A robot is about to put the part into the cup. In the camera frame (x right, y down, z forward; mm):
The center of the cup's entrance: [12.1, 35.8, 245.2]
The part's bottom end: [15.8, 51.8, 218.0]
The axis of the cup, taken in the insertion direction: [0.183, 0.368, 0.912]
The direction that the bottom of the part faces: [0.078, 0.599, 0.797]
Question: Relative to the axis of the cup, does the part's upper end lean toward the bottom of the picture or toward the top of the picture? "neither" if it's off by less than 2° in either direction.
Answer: Up

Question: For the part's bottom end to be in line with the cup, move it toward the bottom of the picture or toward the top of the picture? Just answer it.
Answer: Up

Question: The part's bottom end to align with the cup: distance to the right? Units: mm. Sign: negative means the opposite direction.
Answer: -7.1

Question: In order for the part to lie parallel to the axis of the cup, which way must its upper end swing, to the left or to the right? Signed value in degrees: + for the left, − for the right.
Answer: 6
